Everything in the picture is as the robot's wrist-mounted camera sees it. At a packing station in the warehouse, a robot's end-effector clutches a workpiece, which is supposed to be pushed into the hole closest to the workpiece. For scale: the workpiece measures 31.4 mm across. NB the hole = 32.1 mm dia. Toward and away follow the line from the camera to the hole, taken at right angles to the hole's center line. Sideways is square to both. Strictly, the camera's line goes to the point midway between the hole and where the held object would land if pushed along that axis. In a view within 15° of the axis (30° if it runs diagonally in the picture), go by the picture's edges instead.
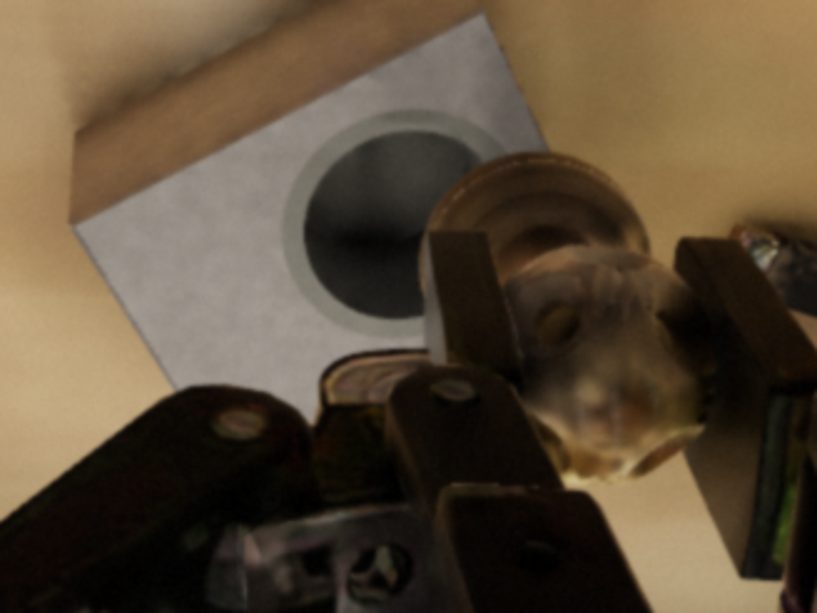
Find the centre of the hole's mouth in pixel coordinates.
(405, 227)

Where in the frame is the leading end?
(532, 262)

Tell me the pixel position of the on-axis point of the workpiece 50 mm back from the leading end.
(602, 379)

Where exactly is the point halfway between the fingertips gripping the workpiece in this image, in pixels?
(574, 312)

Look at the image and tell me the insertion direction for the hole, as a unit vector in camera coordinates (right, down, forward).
[-0.09, -0.39, 0.92]

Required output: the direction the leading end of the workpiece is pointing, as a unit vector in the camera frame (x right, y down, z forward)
[0.04, -0.21, 0.98]

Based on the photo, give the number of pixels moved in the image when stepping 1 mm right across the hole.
6.4

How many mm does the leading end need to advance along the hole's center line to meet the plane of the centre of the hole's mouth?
26 mm

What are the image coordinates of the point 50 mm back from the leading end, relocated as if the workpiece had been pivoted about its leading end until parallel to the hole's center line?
(657, 459)

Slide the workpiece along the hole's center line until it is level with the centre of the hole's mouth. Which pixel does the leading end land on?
(486, 191)

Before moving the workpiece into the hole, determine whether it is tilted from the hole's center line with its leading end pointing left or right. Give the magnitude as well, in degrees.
right, 1 degree

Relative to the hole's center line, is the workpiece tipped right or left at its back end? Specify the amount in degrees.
left, 1 degree

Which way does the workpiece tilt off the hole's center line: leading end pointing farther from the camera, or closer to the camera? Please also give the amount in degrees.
farther, 13 degrees
